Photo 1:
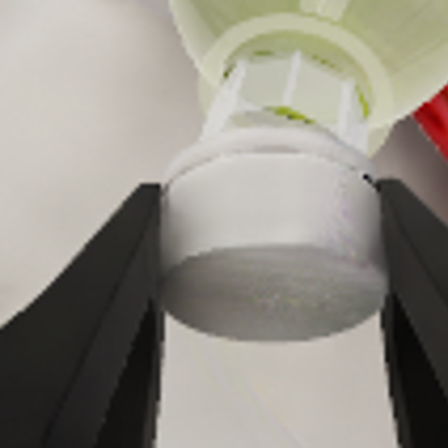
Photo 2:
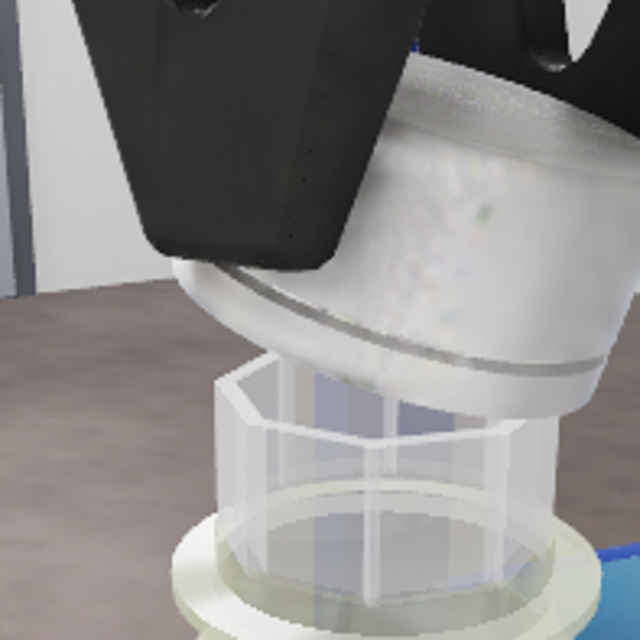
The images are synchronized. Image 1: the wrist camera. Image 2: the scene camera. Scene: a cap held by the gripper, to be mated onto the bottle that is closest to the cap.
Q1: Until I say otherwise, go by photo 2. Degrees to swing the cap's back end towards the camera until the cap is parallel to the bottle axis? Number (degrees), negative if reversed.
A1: -2
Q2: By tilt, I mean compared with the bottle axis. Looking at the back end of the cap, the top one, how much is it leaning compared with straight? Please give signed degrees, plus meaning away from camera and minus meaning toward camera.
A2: -2°
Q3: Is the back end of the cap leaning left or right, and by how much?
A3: Right, 17°
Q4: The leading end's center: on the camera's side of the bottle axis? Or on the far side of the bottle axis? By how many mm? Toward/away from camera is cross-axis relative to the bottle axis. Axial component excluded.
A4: camera's side, 0.3 mm
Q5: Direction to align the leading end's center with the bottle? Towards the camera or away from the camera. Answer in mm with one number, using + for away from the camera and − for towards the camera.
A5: 0.3
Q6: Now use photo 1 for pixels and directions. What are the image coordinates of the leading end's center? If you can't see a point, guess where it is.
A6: (270, 189)
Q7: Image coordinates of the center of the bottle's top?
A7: (279, 163)
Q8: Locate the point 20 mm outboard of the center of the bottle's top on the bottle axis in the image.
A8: (254, 274)
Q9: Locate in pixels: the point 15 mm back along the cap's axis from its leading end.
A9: (271, 293)
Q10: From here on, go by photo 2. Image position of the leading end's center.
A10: (382, 315)
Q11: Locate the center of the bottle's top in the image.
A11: (385, 386)
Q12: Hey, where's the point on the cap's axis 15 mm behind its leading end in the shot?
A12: (453, 110)
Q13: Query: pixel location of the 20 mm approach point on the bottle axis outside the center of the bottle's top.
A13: (391, 104)
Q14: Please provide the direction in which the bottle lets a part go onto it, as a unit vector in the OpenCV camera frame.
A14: [0.03, 0.93, 0.37]
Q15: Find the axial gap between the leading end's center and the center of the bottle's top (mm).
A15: 5.4 mm
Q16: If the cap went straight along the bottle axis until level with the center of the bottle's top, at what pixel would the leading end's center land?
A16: (380, 387)
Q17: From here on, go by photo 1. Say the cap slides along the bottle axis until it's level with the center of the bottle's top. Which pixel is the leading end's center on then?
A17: (276, 162)
